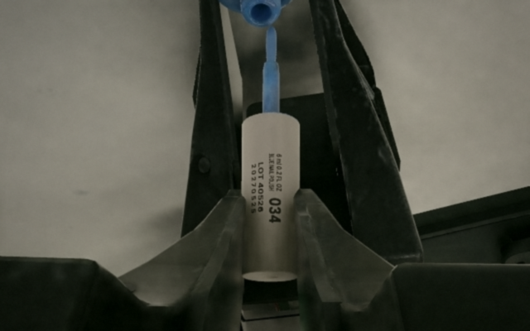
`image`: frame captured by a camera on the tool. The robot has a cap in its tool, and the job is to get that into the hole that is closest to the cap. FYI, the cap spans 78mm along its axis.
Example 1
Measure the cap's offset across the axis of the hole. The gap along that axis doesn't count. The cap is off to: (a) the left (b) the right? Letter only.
b

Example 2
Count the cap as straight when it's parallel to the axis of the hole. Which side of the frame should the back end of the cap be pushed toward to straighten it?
Right

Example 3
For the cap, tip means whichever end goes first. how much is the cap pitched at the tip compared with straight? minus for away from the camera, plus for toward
+19.1°

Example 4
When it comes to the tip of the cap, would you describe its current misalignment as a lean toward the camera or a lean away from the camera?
Toward

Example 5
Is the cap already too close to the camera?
No

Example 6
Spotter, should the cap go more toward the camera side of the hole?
Yes
